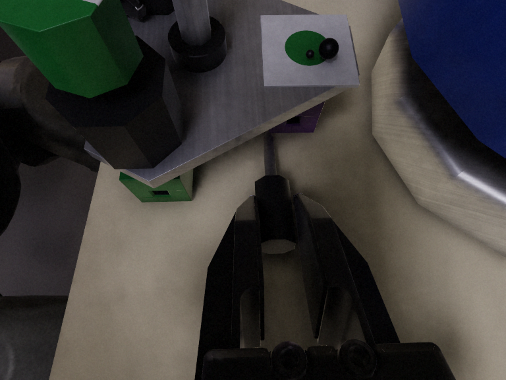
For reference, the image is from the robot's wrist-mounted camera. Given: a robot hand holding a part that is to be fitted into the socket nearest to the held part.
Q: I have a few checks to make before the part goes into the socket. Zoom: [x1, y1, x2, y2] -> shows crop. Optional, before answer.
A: [220, 90, 320, 190]
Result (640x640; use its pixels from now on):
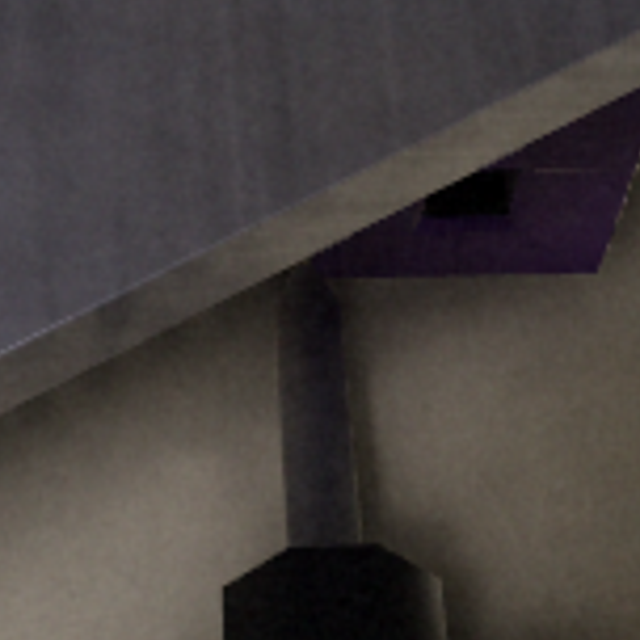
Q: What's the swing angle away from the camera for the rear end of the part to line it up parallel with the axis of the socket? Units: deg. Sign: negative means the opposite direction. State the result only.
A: 11
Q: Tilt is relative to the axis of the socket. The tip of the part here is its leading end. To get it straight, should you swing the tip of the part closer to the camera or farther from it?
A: closer
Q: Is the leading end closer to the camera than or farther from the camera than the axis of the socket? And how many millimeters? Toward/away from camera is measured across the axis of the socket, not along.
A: 6 mm farther
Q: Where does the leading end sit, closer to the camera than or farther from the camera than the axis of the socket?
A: Farther
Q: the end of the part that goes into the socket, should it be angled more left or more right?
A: right
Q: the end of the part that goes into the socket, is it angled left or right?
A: left
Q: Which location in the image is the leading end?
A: x=303, y=271
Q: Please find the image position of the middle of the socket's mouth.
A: x=471, y=199
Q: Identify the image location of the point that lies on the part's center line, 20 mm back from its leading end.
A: x=320, y=490
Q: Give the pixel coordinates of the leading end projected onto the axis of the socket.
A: x=472, y=213
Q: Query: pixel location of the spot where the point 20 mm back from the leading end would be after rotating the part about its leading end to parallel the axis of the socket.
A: x=314, y=519
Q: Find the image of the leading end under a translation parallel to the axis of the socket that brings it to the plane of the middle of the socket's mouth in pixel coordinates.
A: x=302, y=258
